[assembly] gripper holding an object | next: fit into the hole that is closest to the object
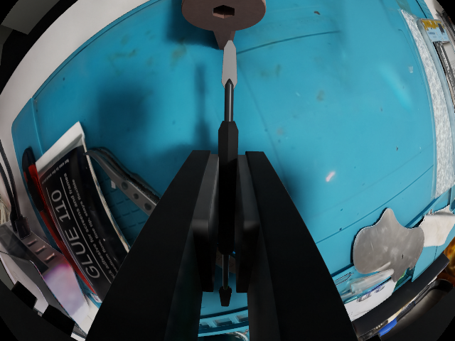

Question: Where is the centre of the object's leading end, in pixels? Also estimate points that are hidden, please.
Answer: (230, 40)

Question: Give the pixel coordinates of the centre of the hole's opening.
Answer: (223, 11)

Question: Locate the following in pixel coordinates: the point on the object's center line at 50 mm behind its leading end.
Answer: (227, 183)

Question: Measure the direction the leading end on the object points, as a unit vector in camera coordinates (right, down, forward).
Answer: [0.02, -0.95, -0.32]

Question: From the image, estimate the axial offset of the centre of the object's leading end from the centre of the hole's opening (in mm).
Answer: 13 mm

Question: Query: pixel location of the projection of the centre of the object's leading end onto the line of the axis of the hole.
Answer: (223, 39)

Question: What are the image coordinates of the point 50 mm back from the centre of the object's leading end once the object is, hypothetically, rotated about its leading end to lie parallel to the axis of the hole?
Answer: (229, 190)

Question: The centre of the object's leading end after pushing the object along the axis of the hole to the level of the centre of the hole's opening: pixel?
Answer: (230, 12)

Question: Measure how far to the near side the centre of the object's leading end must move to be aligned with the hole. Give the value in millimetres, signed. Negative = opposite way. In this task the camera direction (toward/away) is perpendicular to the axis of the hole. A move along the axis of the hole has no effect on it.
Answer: 0

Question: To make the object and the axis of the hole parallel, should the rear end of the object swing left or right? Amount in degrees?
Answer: Right, 1 degree

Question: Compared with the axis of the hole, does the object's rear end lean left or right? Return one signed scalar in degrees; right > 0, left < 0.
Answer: -1

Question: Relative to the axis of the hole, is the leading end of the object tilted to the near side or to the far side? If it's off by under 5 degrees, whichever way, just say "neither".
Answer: Near side
